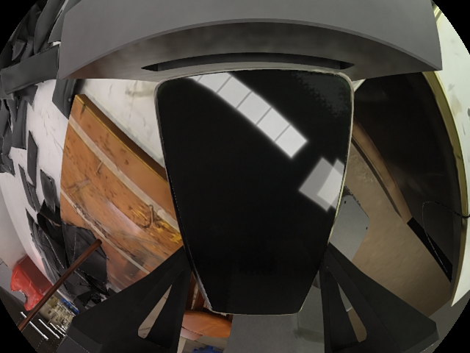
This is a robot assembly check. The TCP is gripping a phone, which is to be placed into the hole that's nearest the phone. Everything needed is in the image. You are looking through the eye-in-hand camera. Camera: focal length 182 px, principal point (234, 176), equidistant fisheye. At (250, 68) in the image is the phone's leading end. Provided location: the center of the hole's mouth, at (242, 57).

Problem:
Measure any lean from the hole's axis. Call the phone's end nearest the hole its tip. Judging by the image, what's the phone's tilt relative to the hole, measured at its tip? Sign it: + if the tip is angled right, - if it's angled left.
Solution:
-3°

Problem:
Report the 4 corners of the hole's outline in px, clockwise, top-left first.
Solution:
(137, 68), (357, 64), (341, 70), (157, 71)

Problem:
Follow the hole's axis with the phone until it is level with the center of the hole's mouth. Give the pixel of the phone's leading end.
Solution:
(250, 59)

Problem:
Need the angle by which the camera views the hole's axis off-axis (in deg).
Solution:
76

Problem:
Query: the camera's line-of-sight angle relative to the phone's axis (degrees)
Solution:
80

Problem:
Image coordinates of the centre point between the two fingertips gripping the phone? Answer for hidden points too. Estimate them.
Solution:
(255, 252)

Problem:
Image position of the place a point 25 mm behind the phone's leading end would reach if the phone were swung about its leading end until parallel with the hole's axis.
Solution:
(250, 134)

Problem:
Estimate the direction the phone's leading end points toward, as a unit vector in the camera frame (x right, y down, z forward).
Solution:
[-0.06, -0.91, -0.40]

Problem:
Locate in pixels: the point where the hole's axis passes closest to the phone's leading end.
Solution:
(242, 66)

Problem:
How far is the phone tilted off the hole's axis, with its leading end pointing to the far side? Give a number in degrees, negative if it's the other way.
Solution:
-1

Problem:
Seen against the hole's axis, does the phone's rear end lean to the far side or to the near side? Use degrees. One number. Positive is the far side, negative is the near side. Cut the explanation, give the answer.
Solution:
+1

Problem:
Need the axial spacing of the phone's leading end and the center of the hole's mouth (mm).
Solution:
3.4

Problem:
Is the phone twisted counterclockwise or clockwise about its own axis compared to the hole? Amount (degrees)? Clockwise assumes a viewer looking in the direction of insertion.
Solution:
2° clockwise

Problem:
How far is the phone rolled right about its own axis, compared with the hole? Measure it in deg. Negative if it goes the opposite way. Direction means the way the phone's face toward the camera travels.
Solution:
+2

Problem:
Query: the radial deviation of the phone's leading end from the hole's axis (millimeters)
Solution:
3.7
